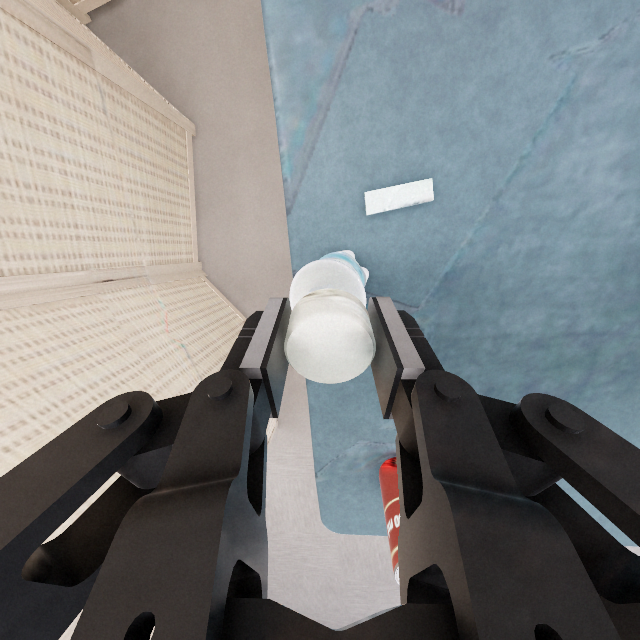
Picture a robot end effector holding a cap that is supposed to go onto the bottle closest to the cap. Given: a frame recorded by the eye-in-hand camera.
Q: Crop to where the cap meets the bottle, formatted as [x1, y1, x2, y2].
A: [280, 270, 410, 400]
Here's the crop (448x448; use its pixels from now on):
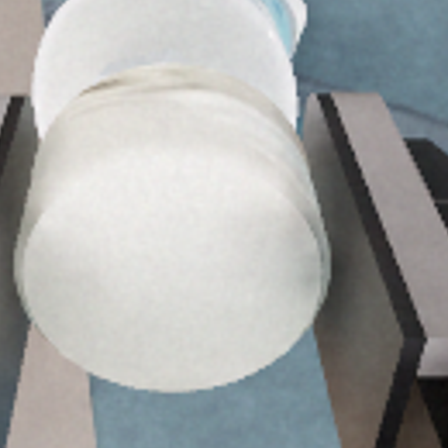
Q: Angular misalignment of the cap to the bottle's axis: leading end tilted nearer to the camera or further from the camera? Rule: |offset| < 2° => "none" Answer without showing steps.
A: Nearer
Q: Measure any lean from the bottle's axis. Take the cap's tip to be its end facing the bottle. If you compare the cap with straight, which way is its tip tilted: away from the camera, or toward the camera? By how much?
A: Toward the camera, 12 degrees
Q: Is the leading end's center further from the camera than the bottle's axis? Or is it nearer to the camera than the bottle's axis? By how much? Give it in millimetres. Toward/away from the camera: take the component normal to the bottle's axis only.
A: Nearer, 3.5 mm
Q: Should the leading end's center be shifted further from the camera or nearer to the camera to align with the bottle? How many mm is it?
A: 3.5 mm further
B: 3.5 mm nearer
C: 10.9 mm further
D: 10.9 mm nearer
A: A
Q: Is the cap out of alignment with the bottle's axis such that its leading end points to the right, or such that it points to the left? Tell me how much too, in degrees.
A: Left, 7°
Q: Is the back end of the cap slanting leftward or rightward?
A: It slants rightward.
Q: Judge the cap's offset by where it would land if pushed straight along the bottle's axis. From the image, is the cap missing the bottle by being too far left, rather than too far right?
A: No
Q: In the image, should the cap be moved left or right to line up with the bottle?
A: Left
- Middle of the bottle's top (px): (149, 149)
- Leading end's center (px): (170, 191)
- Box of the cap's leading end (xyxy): [34, 63, 308, 297]
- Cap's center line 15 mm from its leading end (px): (171, 272)
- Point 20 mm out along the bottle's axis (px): (134, 193)
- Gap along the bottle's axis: 25.7 mm
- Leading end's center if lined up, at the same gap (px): (129, 209)
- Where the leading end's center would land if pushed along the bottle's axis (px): (181, 134)
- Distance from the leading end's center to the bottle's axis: 5.3 mm
